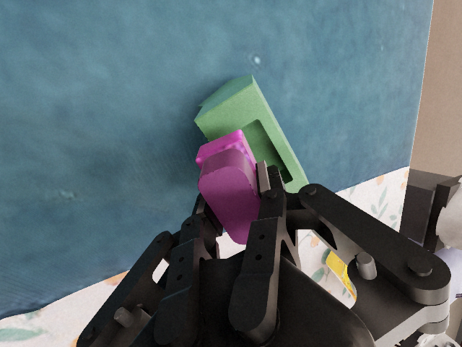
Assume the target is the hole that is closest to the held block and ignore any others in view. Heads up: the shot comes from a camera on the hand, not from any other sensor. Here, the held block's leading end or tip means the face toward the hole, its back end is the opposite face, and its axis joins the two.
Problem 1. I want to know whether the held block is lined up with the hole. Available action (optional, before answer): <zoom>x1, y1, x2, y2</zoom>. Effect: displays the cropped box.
<zoom>120, 40, 310, 230</zoom>
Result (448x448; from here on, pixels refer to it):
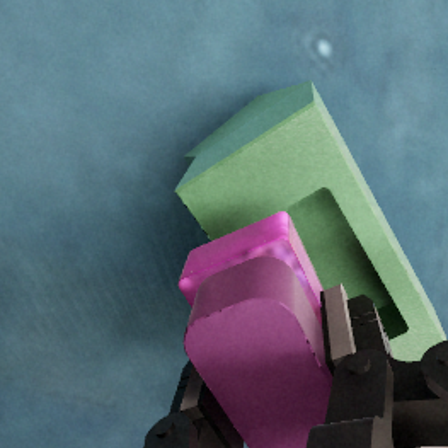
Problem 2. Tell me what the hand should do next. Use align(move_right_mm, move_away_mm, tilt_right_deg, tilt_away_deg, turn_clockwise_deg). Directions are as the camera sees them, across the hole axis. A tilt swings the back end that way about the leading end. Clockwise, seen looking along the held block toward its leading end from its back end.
align(16.6, 3.8, -1, 0, -7)
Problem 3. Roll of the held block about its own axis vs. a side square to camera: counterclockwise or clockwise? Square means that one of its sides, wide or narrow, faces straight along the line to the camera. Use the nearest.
counterclockwise
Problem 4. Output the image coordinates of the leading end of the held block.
(280, 316)
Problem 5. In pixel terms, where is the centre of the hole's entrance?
(328, 285)
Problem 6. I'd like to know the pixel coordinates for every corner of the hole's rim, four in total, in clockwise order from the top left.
(238, 235), (326, 184), (410, 330), (329, 367)
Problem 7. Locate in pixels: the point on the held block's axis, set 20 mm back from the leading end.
(279, 353)
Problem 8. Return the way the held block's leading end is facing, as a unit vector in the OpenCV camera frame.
[0.04, -0.53, 0.85]
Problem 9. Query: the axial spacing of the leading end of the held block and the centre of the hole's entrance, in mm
27
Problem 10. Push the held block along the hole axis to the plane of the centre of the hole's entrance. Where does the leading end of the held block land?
(282, 277)
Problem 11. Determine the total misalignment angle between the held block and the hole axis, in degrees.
1
